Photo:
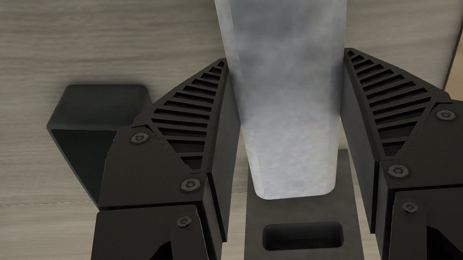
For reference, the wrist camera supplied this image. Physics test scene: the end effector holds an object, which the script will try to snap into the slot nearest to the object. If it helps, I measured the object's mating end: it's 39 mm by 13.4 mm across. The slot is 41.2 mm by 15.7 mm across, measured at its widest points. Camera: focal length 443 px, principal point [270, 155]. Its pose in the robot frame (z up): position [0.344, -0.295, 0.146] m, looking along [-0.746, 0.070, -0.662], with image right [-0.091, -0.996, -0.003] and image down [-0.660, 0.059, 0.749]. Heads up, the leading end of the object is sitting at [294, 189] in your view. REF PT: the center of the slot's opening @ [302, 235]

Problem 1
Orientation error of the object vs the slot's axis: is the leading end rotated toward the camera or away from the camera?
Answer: away
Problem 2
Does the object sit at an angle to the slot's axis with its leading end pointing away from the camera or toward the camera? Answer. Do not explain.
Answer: away
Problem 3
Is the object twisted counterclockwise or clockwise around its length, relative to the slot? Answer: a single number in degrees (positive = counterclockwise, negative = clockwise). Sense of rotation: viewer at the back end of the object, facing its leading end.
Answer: +2
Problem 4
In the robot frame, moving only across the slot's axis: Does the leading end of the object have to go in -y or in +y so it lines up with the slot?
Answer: -y
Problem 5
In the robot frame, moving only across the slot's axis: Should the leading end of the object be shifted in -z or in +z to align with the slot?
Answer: +z
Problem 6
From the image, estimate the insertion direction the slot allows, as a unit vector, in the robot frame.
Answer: [-1.00, 0.00, 0.00]
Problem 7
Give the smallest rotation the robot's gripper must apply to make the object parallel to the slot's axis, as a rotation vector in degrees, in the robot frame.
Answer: [0, 5, 0]
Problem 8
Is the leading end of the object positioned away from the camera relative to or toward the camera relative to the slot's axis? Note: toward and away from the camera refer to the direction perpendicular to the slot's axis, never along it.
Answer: away
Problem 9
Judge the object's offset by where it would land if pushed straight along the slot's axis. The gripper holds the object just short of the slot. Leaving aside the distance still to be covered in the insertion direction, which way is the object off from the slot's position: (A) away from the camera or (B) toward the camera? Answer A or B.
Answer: A
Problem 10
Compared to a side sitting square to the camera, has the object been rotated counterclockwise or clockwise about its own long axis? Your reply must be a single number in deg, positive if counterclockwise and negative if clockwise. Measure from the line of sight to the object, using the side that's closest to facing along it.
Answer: +1
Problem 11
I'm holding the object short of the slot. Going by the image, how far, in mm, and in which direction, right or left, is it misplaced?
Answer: 2.2 mm, left
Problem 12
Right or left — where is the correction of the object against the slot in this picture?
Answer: Right
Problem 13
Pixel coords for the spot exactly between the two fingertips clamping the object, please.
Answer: [287, 86]
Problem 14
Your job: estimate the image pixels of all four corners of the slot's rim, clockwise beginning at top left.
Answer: [262, 224], [341, 220], [344, 247], [262, 251]
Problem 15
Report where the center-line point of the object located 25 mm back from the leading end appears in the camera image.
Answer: [292, 159]
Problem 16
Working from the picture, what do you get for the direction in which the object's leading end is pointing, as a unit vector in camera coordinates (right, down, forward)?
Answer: [0.08, 0.60, 0.80]
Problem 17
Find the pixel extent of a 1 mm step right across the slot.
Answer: 2.0
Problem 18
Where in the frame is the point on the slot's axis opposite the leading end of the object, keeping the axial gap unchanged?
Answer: [301, 212]
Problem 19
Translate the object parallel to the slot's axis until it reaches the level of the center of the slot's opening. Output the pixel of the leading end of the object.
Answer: [296, 212]
